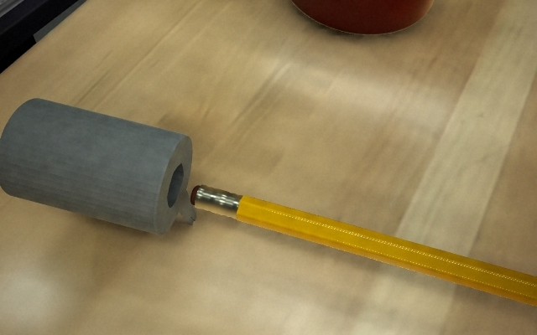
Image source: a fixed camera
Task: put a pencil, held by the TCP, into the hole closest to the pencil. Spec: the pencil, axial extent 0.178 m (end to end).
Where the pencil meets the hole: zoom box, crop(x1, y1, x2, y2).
crop(140, 110, 290, 260)
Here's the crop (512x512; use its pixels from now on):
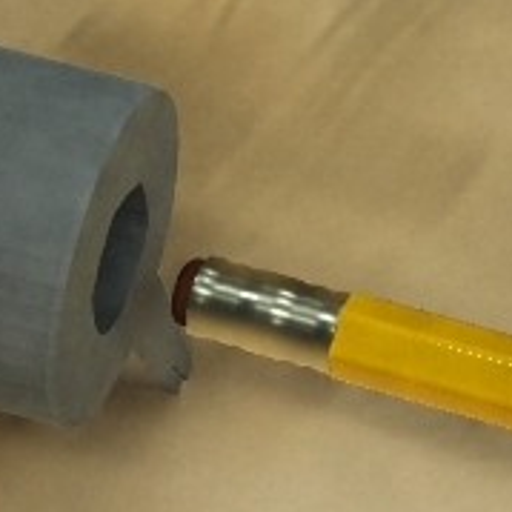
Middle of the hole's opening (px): (121, 257)
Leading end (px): (181, 289)
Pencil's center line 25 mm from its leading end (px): (452, 365)
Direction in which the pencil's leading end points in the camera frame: [-0.95, -0.25, 0.17]
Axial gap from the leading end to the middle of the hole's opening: 4.0 mm
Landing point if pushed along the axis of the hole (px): (138, 278)
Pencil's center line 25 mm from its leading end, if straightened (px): (456, 360)
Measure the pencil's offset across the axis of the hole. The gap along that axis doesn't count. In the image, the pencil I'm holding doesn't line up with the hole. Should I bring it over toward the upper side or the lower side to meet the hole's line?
upper
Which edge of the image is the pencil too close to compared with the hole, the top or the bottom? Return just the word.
bottom
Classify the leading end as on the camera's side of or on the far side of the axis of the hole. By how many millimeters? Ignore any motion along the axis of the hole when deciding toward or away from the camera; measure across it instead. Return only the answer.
Far side, 7.7 mm
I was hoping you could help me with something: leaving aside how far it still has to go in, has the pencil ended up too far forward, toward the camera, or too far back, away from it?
back
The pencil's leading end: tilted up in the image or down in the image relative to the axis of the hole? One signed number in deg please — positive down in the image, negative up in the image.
-1
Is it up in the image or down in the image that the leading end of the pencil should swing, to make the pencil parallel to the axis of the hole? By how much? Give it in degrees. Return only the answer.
Down, 1°
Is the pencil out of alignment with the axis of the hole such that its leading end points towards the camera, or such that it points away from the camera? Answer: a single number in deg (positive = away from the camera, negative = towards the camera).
5
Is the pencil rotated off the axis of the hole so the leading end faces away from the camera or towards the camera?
Away
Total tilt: 5°
